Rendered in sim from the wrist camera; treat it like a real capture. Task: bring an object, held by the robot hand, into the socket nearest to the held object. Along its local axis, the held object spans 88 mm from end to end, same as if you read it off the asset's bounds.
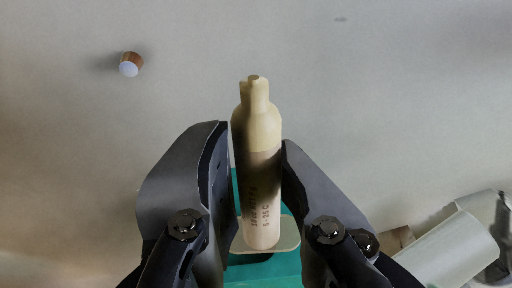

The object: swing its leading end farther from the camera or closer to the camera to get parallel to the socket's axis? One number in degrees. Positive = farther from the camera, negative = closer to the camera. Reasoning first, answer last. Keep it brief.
Leading end at (261, 234)
50 mm back along its center line: (257, 162)
If it were straight, that would be at (242, 168)
The difference has a component of 1.4 px farther from the camera
At about 1.84 px/mm, that's 1.4 / 1.84 = 0.8 mm
Its back end leans asin(0.8 / 50) = 1° that way, so its leading end points closer to the camera
Answer: 1
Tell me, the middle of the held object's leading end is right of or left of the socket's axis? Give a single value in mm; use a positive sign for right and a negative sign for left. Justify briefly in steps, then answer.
Leading end at (261, 234), socket at (235, 243)
Gap along the axis ≈ 5.5 mm
Pushed straight in, it lands at (263, 240)
Its miss has a component of 27.3 px right
Scale that way ≈ 1.95 px/mm
Offset = 27.3 / 1.95 = 14.0 mm
Answer: 14.0
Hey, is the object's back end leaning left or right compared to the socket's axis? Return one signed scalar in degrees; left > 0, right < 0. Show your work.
Leading end at (261, 234)
50 mm back along its center line: (257, 162)
If it were straight, that would be at (242, 168)
The difference has a component of 16.5 px right
At about 2.51 px/mm, that's 16.5 / 2.51 = 6.6 mm
Its back end leans asin(6.6 / 50) = 8° that way, so its leading end points left
Answer: -8
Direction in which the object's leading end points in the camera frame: [0.04, 0.76, 0.65]
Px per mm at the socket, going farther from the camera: 1.7
